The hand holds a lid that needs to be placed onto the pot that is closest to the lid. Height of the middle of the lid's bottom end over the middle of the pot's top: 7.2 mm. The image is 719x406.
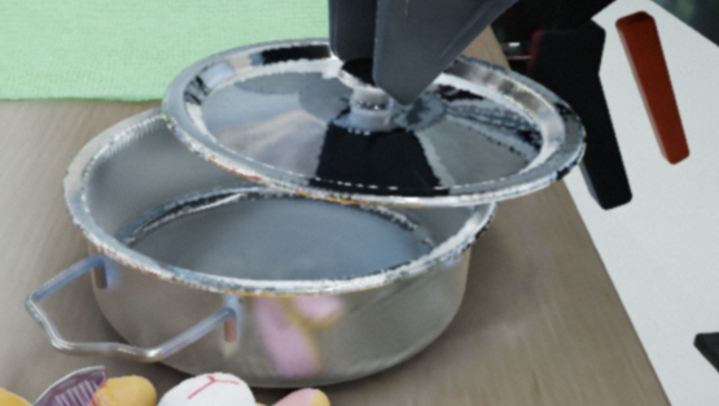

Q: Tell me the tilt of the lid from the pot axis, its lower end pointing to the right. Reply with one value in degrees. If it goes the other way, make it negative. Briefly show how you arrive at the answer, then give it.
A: Lower end at (369, 119)
10 mm back along its center line: (374, 79)
If it were straight, that would be at (372, 79)
The difference has a component of 2.3 px to the right
At about 4.34 px/mm, that's 2.3 / 4.34 = 0.5 mm
Its back end leans asin(0.5 / 10) = 3° that way, so its lower end points to the left
=> -3
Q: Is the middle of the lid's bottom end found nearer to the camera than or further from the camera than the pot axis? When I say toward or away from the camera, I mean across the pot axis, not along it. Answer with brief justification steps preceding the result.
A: Lower end at (369, 119), pot at (279, 172)
Gap along the axis ≈ 7.2 mm
Pushed straight on, it lands at (367, 147)
Its miss has a component of 28.1 px further from the camera
Scale that way ≈ 1.88 px/mm
Offset = 28.1 / 1.88 = 14.9 mm
=> further
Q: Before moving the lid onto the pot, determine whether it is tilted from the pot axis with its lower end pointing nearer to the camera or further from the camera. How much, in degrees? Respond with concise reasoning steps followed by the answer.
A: If it were straight, the lid would be seen about 66° from end-on
It's seen about 68° from end-on
Its back end leans 68 - 66 = 2° further from the camera, so its lower end points nearer to the camera
=> nearer, 2°
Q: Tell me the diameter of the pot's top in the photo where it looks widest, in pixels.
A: 437 px
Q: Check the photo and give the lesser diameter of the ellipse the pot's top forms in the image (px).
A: 201 px
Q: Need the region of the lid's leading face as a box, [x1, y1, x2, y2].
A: [191, 58, 552, 200]
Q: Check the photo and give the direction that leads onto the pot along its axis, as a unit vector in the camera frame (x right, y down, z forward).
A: [0.01, 0.84, 0.54]
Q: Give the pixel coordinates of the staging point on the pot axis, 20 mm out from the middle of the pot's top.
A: (280, 90)
